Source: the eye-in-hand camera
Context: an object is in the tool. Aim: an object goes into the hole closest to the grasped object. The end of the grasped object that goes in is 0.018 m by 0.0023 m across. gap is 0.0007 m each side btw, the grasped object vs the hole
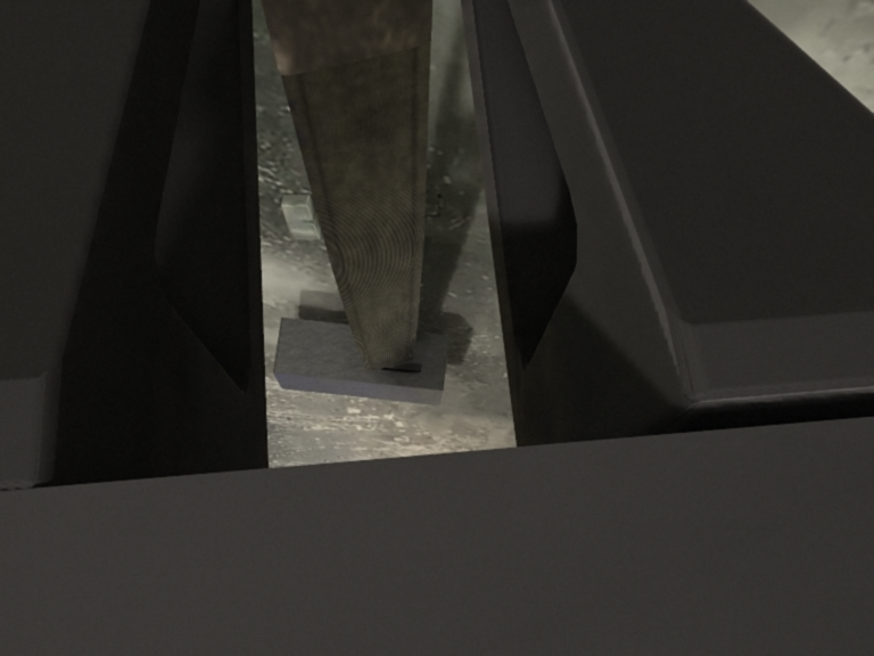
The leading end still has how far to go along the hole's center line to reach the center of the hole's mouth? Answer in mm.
Unclear when looking along the axis: probably 0 to 9 mm. A look from the side would settle it.
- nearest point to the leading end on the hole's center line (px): [394, 363]
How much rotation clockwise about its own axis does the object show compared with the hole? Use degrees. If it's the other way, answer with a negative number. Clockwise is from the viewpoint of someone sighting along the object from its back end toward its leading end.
-21
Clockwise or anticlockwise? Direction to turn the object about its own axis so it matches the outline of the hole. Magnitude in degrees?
21° clockwise
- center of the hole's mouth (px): [394, 366]
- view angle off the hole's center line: 13°
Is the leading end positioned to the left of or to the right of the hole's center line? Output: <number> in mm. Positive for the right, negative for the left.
-1.9
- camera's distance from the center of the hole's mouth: 34.6 cm
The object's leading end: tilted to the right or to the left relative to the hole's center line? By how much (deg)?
1° right
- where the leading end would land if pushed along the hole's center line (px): [389, 366]
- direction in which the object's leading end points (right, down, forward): [-0.02, 0.26, 0.97]
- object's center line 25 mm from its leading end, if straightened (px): [388, 346]
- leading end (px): [389, 363]
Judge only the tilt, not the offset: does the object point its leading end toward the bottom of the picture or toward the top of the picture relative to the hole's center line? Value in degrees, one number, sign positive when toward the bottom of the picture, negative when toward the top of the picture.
0
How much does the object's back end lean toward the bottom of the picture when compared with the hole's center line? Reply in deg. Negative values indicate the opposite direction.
0
